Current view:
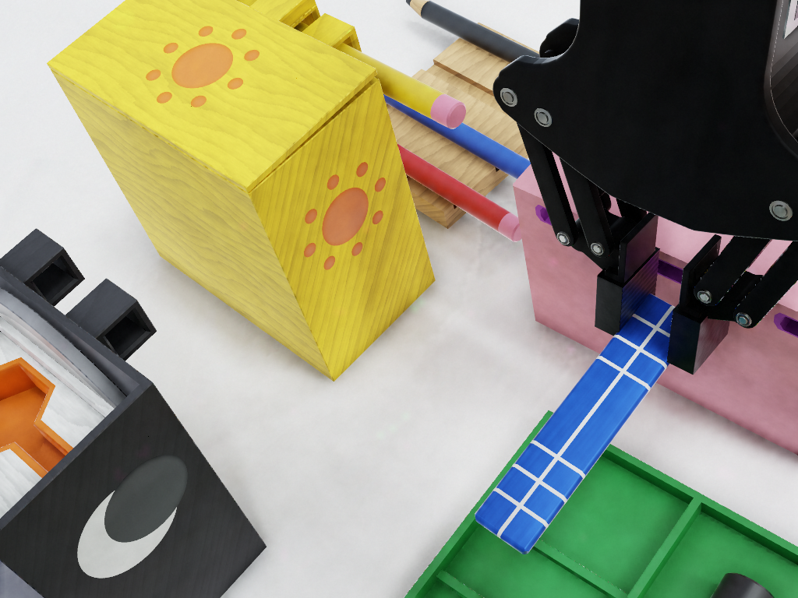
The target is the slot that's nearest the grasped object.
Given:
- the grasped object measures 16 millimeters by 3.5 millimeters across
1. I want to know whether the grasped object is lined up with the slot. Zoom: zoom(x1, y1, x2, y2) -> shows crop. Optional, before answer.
zoom(530, 210, 770, 450)
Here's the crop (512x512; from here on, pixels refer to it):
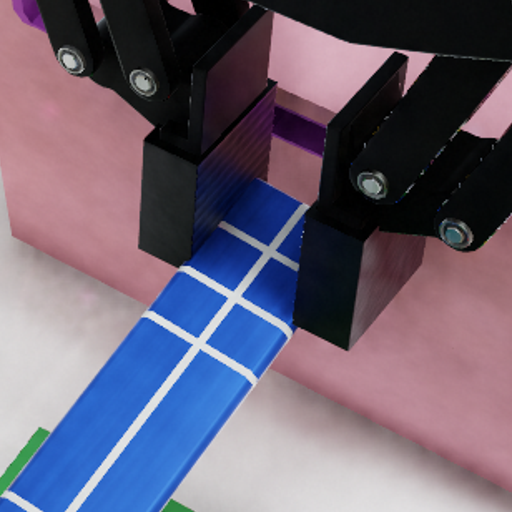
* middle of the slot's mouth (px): [325, 143]
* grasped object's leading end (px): [306, 208]
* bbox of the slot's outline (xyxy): [262, 105, 391, 181]
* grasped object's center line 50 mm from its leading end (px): [82, 501]
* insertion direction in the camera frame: [0.62, -0.69, 0.37]
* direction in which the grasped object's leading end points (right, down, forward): [0.62, -0.70, 0.36]
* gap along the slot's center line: 11 mm
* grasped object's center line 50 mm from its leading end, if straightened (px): [85, 500]
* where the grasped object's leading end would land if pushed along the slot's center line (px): [351, 149]

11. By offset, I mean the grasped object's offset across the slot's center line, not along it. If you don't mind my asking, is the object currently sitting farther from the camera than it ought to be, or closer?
closer

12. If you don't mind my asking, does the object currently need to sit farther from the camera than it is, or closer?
farther

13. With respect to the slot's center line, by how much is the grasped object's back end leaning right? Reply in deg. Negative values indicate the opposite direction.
-0.2

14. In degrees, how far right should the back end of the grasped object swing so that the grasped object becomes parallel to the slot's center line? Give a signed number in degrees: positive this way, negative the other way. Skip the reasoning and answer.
+0.2

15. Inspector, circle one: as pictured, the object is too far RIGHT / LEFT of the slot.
Right

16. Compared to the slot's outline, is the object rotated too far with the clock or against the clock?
with

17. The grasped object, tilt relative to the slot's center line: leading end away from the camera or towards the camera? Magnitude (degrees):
towards, 1.0°

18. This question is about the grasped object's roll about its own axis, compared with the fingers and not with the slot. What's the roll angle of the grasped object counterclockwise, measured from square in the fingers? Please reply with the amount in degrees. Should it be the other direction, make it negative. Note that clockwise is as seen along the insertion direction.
-8.1
